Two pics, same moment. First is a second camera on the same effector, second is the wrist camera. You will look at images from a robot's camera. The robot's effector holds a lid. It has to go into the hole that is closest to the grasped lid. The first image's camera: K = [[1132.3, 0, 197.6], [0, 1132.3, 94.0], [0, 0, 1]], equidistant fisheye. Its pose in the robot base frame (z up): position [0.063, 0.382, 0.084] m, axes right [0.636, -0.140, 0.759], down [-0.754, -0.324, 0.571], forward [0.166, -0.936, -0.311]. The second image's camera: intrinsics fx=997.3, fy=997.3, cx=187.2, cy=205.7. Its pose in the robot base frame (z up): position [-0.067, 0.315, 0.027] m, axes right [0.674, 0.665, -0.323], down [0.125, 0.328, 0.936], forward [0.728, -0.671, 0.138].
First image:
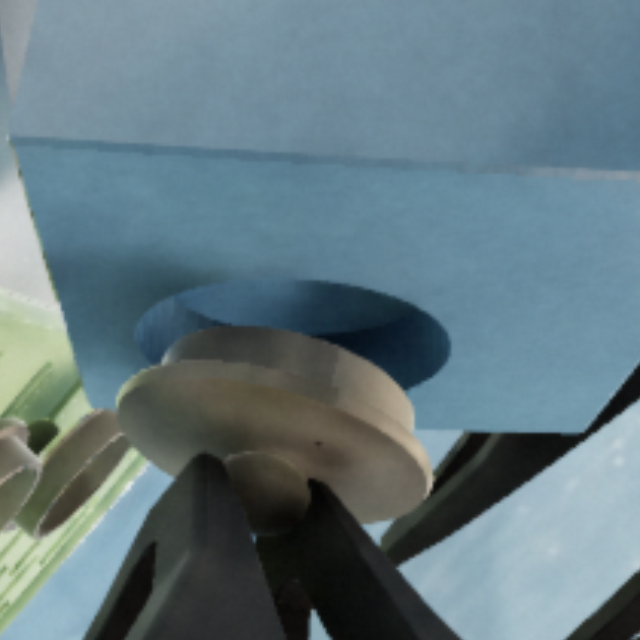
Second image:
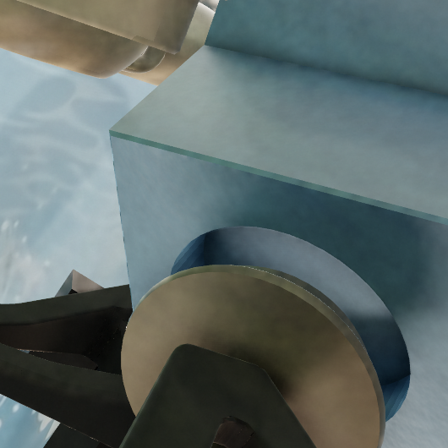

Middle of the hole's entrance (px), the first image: [292, 350]

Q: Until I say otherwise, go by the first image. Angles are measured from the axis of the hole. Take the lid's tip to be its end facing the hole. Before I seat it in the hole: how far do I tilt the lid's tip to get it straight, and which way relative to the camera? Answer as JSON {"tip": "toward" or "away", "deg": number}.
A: {"tip": "toward", "deg": 6}

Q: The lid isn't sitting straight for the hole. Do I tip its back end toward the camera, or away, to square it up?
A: Away
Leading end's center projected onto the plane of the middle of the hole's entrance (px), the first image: [291, 348]
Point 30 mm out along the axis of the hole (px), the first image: [280, 553]
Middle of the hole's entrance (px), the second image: [282, 336]
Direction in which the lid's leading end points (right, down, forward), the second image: [0.42, -0.39, 0.82]
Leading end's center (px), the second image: [267, 362]

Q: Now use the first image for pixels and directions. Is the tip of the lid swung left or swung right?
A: It's swung right.
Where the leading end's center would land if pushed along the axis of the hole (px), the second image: [285, 336]
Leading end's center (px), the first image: [288, 393]

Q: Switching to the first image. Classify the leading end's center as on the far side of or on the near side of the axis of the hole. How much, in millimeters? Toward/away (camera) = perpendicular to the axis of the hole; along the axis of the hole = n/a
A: Near side, 0.5 mm
